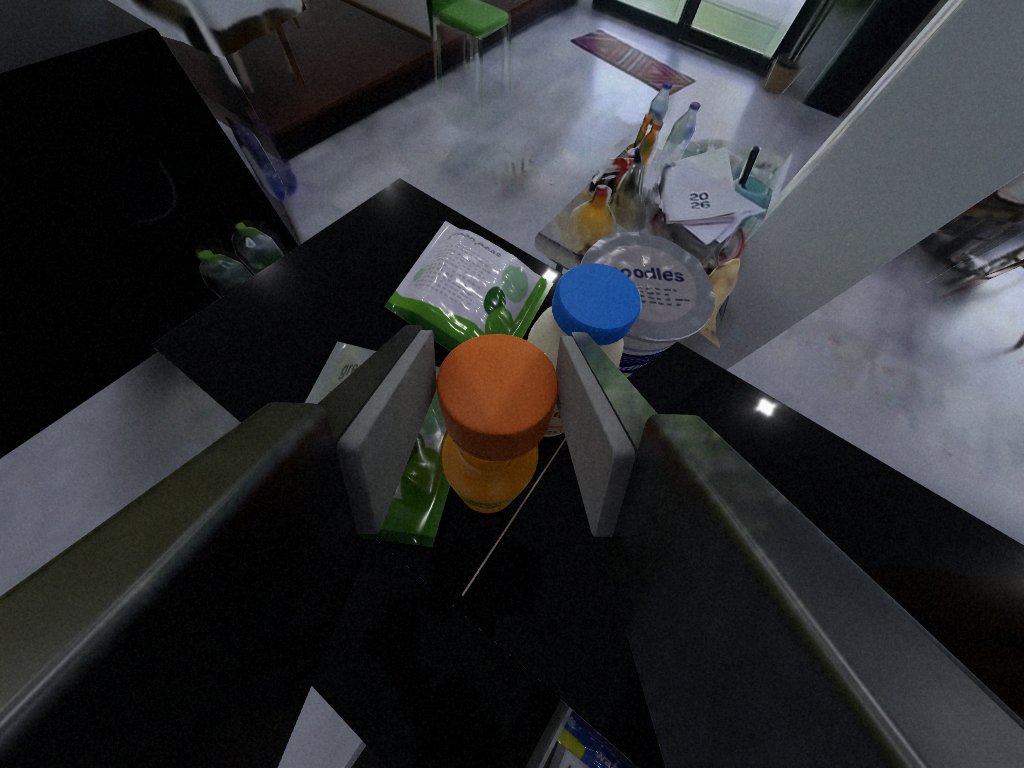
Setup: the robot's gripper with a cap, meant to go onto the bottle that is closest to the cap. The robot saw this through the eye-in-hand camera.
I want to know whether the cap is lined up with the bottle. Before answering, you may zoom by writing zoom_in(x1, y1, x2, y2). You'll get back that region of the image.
zoom_in(440, 320, 610, 490)
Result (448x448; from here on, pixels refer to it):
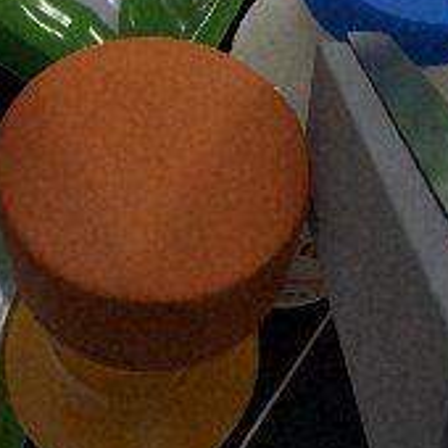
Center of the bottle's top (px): [134, 286]
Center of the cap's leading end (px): [150, 237]
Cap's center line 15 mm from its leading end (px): [153, 168]
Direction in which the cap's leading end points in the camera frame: [-0.06, 0.53, 0.84]
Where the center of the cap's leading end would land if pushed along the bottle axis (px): [144, 300]
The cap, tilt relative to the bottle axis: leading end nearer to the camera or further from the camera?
Nearer
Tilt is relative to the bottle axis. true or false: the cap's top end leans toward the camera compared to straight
false
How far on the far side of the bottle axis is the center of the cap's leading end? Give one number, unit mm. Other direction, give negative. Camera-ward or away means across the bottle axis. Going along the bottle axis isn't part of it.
-2
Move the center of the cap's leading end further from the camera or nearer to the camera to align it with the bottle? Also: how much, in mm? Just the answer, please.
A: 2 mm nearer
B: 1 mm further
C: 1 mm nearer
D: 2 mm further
D
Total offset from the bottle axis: 3 mm
